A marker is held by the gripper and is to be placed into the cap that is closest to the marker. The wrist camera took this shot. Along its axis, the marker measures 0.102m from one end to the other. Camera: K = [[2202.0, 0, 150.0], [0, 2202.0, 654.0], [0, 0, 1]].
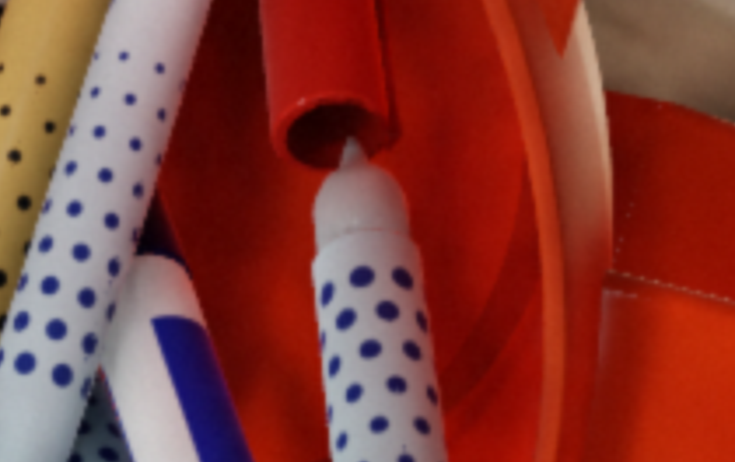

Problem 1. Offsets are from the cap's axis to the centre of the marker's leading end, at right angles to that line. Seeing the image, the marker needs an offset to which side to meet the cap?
The left
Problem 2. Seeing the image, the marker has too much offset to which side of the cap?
The right
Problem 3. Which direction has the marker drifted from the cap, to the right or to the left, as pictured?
It has drifted to the right.
